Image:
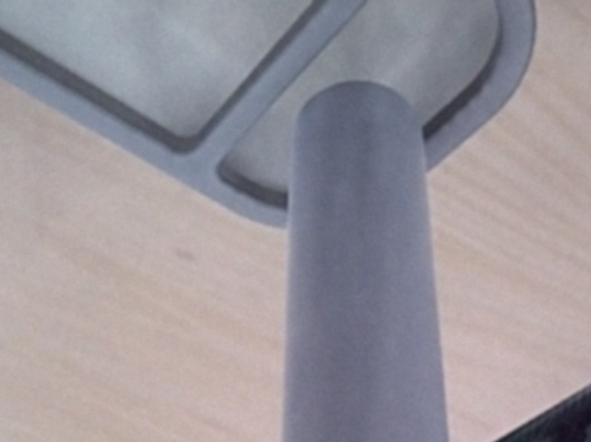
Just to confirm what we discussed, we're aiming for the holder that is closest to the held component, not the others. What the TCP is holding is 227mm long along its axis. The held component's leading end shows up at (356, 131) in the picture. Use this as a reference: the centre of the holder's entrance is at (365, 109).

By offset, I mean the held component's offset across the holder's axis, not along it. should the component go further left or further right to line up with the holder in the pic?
further right
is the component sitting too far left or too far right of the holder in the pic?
too far left
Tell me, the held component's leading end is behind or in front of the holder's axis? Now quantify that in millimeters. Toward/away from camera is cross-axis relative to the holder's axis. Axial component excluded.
2 mm behind
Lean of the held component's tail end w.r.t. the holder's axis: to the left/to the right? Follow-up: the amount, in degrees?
1.2° right
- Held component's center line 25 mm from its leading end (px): (359, 222)
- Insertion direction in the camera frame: [0.02, -0.81, 0.58]
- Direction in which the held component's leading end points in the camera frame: [0.00, -0.80, 0.59]
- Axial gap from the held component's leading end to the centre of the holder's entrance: 4 mm
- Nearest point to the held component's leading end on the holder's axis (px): (365, 123)
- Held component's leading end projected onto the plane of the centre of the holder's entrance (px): (356, 118)
